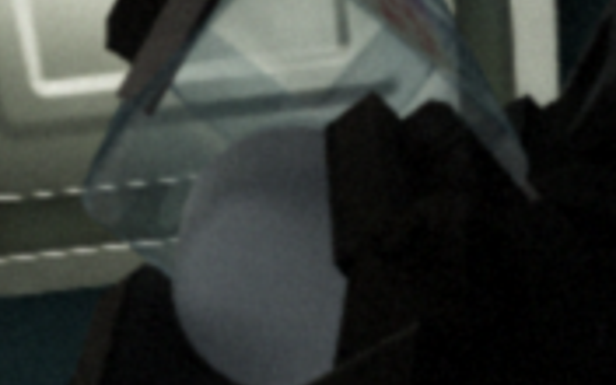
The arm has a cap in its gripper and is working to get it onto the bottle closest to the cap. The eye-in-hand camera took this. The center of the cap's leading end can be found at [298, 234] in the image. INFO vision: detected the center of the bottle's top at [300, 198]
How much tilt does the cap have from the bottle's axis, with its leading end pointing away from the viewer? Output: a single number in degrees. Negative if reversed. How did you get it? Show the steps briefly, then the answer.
If it were straight, the cap would be seen about 23° from end-on
It's seen about 26° from end-on
Its rear end leans 26 - 23 = 3° away from the viewer, so its leading end points toward the viewer
=> -3
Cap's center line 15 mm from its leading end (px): [297, 292]
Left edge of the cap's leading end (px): [180, 233]
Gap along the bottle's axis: 12.7 mm
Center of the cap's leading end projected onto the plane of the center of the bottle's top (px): [298, 197]
